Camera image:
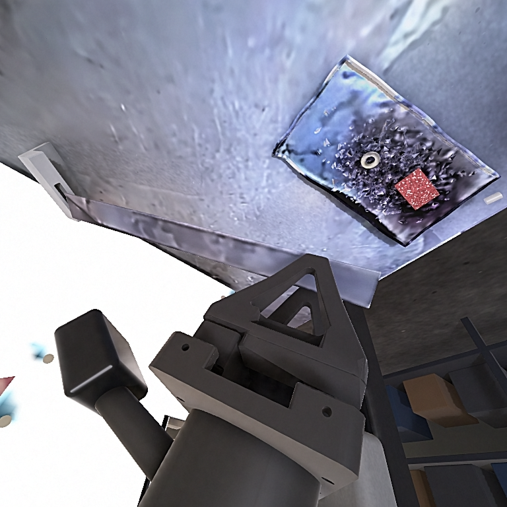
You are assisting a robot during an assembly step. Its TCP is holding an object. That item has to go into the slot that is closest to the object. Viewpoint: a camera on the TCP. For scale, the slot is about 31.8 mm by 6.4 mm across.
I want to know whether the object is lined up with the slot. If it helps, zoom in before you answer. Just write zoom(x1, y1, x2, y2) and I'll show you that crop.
zoom(20, 150, 150, 280)
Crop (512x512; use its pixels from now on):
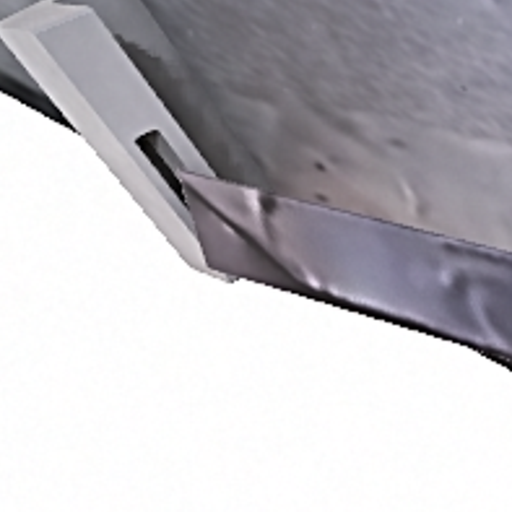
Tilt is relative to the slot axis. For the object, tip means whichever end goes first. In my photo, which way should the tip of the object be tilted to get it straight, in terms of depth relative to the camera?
Away from the camera
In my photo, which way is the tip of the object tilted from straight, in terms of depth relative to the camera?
Toward the camera
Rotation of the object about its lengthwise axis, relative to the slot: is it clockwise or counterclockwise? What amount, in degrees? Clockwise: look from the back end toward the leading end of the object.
clockwise, 19°
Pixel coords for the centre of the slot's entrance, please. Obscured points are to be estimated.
(185, 187)
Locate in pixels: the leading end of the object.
(195, 219)
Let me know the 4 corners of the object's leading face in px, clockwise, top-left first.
(176, 172), (183, 170), (212, 265), (206, 267)
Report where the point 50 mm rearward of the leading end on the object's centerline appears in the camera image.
(319, 254)
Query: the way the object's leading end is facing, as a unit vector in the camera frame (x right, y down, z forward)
[-0.90, -0.24, 0.37]
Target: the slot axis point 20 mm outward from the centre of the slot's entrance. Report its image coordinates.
(219, 197)
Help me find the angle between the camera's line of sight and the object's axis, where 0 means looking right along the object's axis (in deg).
31°
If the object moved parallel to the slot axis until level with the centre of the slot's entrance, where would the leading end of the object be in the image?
(178, 214)
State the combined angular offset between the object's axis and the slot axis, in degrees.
9°
